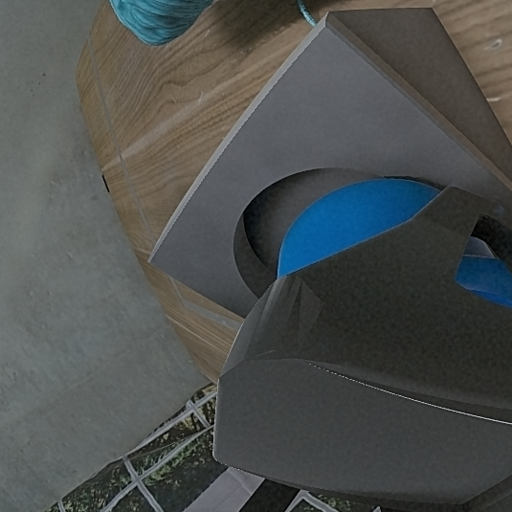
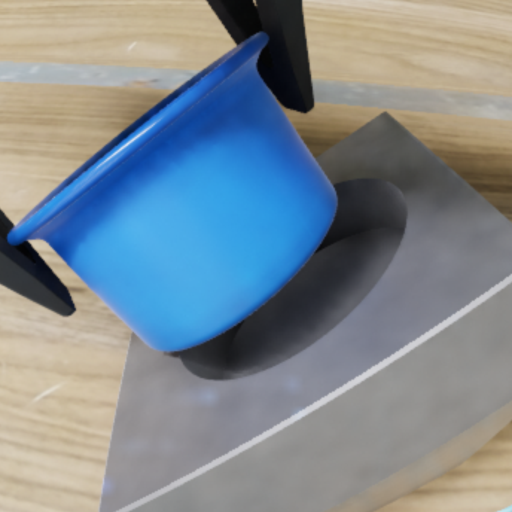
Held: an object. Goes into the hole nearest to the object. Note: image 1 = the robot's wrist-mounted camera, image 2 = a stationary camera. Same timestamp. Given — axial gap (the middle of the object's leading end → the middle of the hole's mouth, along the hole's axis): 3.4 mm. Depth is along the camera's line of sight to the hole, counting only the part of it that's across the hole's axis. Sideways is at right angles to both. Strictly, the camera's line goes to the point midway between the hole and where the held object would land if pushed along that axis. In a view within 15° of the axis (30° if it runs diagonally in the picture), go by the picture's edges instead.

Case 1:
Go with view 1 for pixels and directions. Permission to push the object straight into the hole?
No. Swing the object's tail end 3.5° to the left and 2.4° nearer to the camera, pivoting on its leading end. Move the object 14 mm to the left and 1 mm further from the camera. Then guide it straight in.
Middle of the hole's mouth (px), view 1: [335, 259]
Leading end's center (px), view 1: [378, 259]
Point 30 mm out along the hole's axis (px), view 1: [338, 328]
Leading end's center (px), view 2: [240, 266]
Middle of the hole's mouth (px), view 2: [284, 268]
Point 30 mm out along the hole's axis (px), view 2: [211, 178]
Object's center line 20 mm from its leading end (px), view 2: [193, 209]
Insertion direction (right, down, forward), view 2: [0.52, 0.76, 0.40]
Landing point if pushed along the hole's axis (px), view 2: [247, 275]
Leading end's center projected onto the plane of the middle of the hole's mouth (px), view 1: [377, 253]
